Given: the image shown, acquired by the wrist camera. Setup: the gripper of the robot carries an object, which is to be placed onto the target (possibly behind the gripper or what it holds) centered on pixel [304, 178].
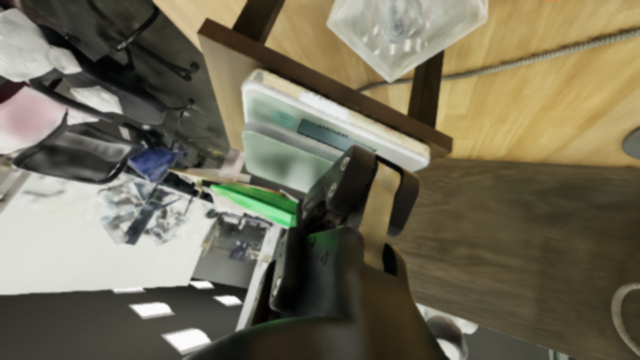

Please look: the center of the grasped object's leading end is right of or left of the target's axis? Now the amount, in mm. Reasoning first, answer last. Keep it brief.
Leading end at (293, 210), target at (304, 178)
Gap along the axis ≈ 43.0 mm
Pushed straight on, it lands at (304, 176)
Its miss has a component of 1.0 px left
Scale that way ≈ 0.81 px/mm
Offset = 1.0 / 0.81 = 1.2 mm
Final answer: left, 1.2 mm
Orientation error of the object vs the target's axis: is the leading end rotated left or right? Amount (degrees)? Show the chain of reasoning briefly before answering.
Leading end at (293, 210)
10 mm back along its center line: (290, 218)
If it were straight, that would be at (291, 218)
The difference has a component of 0.9 px left
At about 0.87 px/mm, that's 0.9 / 0.87 = 1.0 mm
Its tail end leans asin(1.0 / 10) = 6° that way, so its leading end points right
Final answer: right, 6°
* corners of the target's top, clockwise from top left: (239, 126), (394, 187), (337, 204), (246, 172)
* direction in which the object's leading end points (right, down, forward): [0.37, -0.88, 0.31]
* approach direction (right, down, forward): [0.27, -0.92, 0.30]
